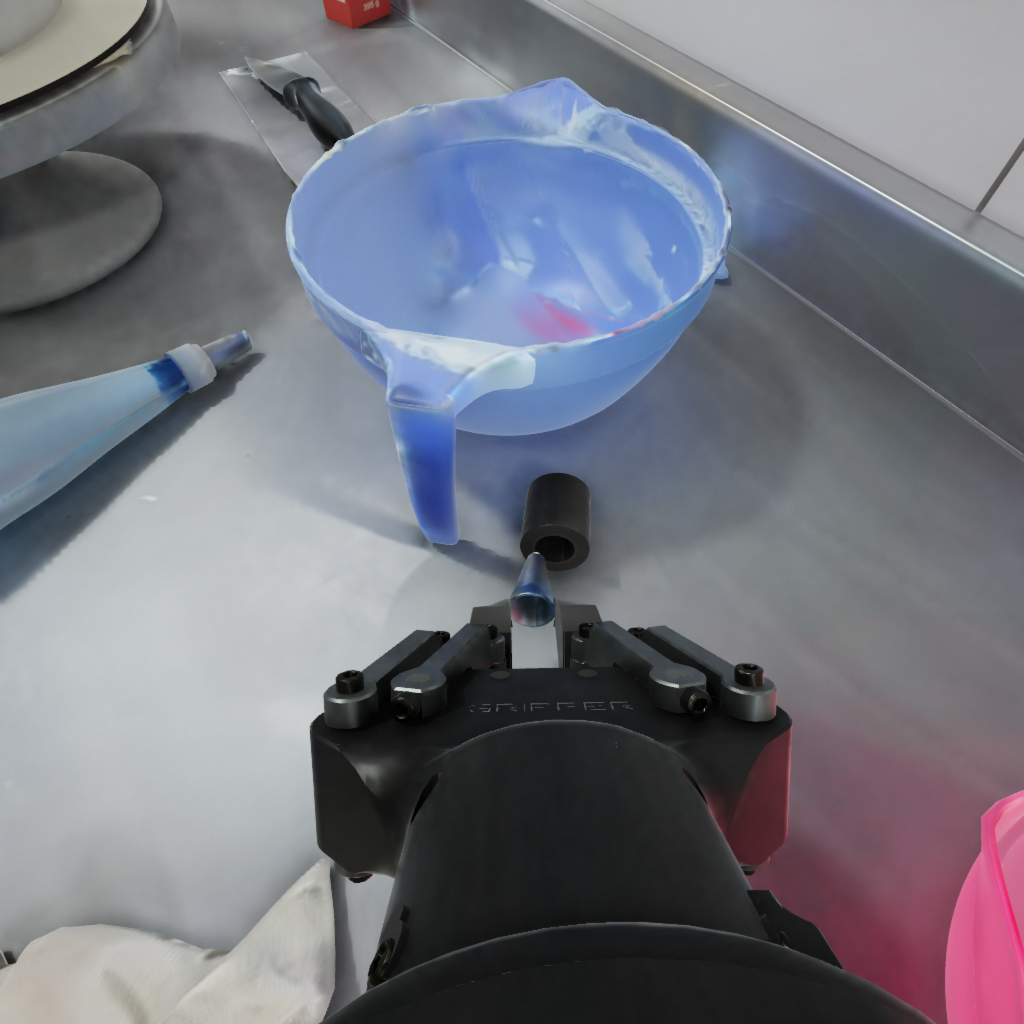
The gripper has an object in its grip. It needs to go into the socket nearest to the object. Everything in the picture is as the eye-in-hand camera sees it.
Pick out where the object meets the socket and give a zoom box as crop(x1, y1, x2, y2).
crop(430, 480, 610, 660)
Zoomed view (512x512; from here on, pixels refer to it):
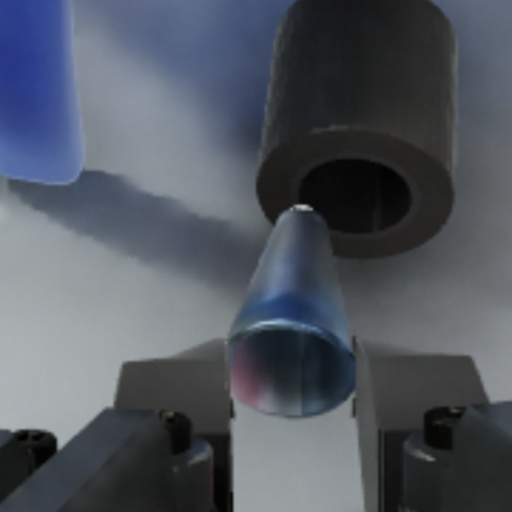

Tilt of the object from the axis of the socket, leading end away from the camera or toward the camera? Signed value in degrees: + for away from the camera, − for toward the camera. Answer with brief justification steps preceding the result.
Leading end at [302, 215]
30 mm back along its center line: [287, 368]
If it were straight, that would be at [285, 387]
The difference has a component of 17.5 px toward the camera
At about 4.42 px/mm, that's 17.5 / 4.42 = 4.0 mm
Its tail end leans asin(4.0 / 30) = 8° that way, so its leading end points away from the camera
So: 8

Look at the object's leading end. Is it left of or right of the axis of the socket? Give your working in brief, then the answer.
Leading end at [302, 215], socket at [354, 197]
Gap along the axis ≈ 10.5 mm
Pushed straight in, it lands at [308, 161]
Its miss has a component of 49.5 px left
Scale that way ≈ 6.66 px/mm
Offset = 49.5 / 6.66 = 7.4 mm
So: left

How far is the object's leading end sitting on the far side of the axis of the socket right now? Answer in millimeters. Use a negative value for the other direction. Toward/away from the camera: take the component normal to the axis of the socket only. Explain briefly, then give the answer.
Leading end at [302, 215], socket at [354, 197]
Gap along the axis ≈ 10.5 mm
Pushed straight in, it lands at [308, 161]
Its miss has a component of 30.7 px toward the camera
Scale that way ≈ 4.43 px/mm
Offset = 30.7 / 4.43 = 6.9 mm
So: -6.9

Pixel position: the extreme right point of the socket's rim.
[411, 202]

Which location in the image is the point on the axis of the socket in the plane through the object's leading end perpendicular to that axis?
[350, 250]
